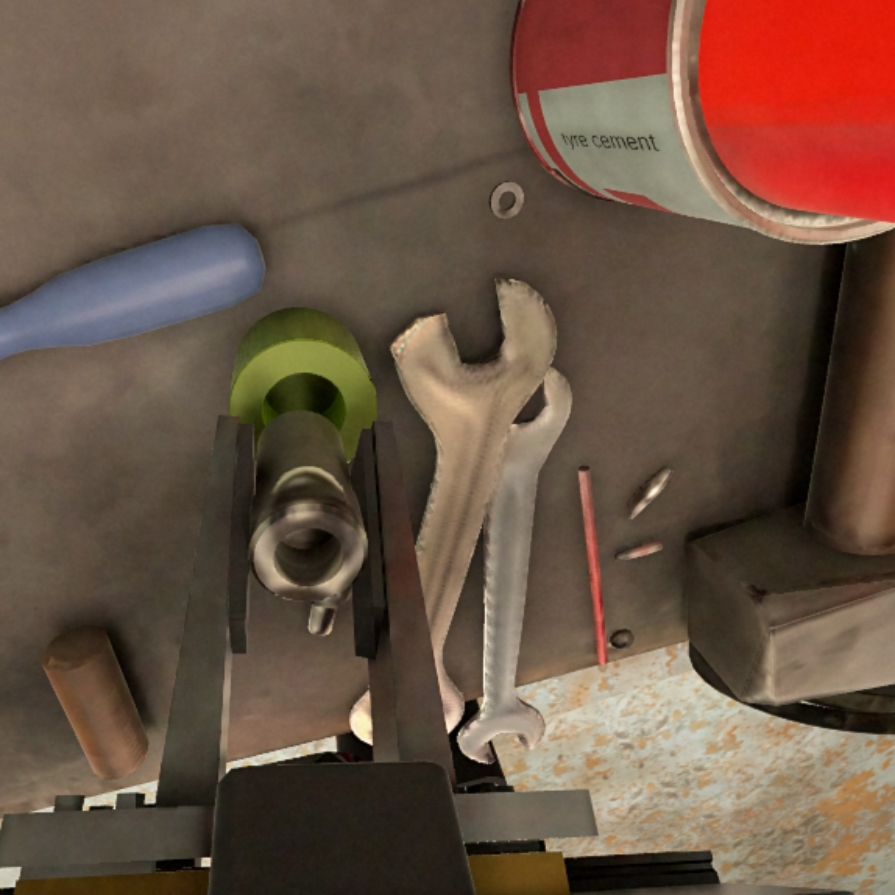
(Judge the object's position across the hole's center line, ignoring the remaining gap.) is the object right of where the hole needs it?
no
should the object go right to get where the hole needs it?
yes
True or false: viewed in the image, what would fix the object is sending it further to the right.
True
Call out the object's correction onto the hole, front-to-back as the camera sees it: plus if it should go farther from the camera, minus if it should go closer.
-3.3 mm
